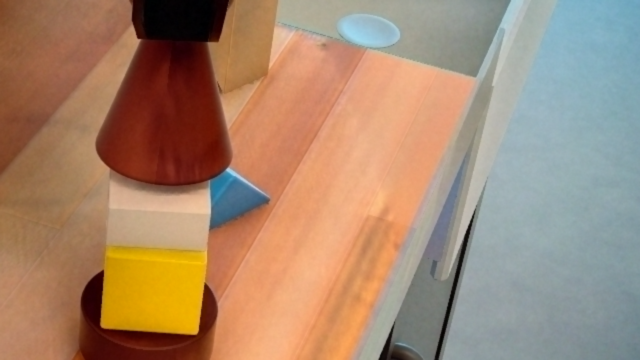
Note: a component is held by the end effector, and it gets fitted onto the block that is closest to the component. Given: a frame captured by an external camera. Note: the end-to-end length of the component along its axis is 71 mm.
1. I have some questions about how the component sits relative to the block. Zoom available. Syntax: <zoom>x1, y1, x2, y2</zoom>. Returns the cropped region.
<zoom>40, 0, 300, 260</zoom>
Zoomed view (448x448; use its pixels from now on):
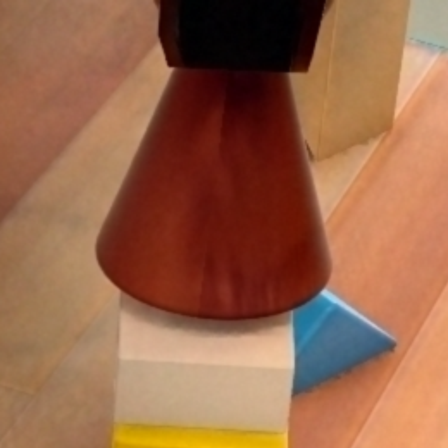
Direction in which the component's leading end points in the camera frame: [-0.13, 0.86, 0.50]
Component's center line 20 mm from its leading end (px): (223, 156)
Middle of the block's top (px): (206, 308)
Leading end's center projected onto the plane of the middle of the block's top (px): (212, 274)
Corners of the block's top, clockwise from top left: (121, 252), (292, 263), (296, 367), (116, 356)
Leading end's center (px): (213, 262)
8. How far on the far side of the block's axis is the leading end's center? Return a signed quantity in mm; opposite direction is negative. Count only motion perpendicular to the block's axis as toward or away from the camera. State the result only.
9.7
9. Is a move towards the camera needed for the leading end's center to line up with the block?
Yes
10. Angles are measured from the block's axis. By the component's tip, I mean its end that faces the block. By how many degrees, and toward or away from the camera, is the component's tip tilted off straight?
6 degrees, toward the camera.
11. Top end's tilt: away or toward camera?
away
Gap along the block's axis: 2.4 mm
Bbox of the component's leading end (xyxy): [94, 205, 331, 324]
